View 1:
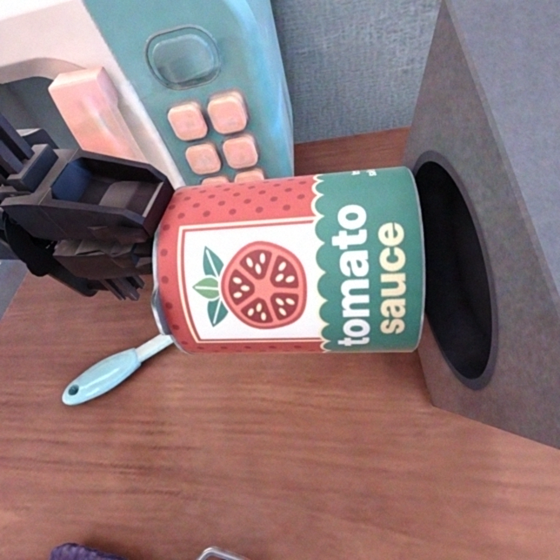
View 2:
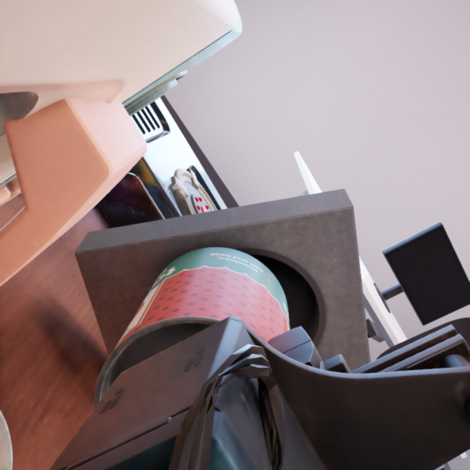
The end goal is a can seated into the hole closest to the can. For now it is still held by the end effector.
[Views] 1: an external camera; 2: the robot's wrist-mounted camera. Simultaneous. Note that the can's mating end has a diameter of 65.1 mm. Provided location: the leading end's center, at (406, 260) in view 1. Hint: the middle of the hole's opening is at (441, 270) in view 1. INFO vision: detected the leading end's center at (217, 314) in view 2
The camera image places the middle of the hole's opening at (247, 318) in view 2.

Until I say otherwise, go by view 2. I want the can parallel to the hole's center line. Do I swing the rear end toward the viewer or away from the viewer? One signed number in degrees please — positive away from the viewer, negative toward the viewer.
8
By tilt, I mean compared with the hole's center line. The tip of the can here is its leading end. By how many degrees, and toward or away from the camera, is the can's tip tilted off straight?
8 degrees, away from the camera.
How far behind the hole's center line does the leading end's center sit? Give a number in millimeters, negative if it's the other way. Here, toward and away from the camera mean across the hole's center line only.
-5.8
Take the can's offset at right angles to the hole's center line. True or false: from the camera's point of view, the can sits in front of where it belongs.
True
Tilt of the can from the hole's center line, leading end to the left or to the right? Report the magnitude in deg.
Right, 2°
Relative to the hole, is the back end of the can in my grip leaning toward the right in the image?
No
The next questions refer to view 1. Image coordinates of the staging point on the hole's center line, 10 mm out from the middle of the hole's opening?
(409, 276)
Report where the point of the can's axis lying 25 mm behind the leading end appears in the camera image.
(336, 263)
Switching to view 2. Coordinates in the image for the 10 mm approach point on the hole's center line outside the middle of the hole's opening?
(247, 330)
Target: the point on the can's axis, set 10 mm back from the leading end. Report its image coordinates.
(215, 323)
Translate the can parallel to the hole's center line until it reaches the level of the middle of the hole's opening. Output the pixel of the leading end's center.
(218, 306)
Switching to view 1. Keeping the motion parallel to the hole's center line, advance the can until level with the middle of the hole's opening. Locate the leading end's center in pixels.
(426, 256)
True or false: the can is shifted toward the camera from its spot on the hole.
False
